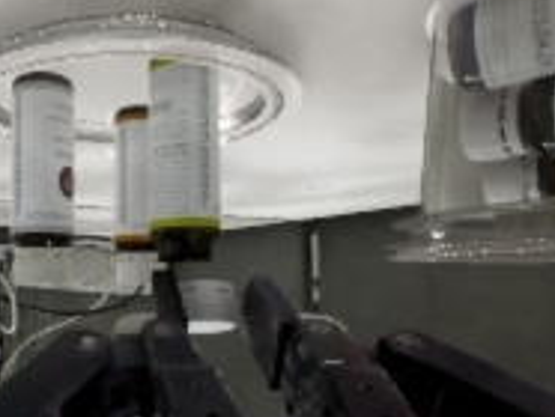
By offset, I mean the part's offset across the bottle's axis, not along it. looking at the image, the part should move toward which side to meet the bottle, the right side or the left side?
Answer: the left side
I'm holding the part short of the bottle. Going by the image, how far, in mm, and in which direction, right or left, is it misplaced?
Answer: 6.0 mm, right
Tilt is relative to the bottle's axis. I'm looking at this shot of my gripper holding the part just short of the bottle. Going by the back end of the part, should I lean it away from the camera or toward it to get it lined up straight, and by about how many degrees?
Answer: Away from the camera, 16°
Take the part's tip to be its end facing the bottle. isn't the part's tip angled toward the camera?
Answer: no
